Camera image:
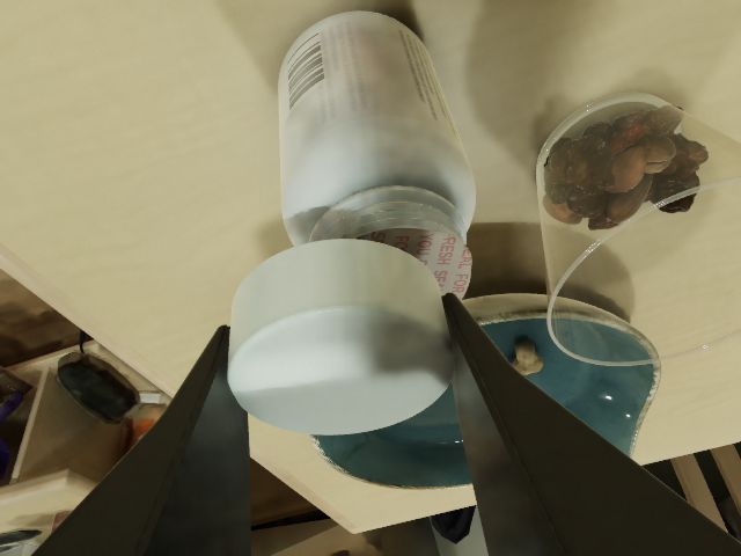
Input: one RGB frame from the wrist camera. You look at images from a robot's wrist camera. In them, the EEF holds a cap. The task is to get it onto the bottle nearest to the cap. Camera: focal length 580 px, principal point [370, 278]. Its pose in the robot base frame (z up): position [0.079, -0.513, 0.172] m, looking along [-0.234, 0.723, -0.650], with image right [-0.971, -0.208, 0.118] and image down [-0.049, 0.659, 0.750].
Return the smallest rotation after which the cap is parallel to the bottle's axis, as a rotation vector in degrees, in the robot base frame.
[-1, -2, 0]
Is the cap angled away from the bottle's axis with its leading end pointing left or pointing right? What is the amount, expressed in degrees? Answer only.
Right, 1°
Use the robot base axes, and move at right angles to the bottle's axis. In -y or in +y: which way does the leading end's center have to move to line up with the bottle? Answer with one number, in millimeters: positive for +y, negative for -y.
1
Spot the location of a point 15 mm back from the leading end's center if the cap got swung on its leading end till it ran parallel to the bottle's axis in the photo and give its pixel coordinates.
[344, 373]
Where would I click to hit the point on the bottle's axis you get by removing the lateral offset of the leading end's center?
[402, 319]
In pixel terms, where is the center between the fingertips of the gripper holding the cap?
[344, 332]
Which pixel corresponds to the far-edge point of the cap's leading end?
[350, 370]
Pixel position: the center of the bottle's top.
[396, 287]
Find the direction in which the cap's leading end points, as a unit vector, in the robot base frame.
[-0.03, 0.02, -1.00]
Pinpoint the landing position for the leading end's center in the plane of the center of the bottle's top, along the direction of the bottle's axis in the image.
[335, 280]
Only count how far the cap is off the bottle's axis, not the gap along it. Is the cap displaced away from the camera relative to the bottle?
No
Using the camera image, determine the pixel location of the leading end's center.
[338, 313]
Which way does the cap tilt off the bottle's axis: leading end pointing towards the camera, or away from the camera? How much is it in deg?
Away, 2°
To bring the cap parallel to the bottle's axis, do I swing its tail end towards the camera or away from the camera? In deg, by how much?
Away, 2°
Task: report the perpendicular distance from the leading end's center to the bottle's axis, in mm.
15 mm
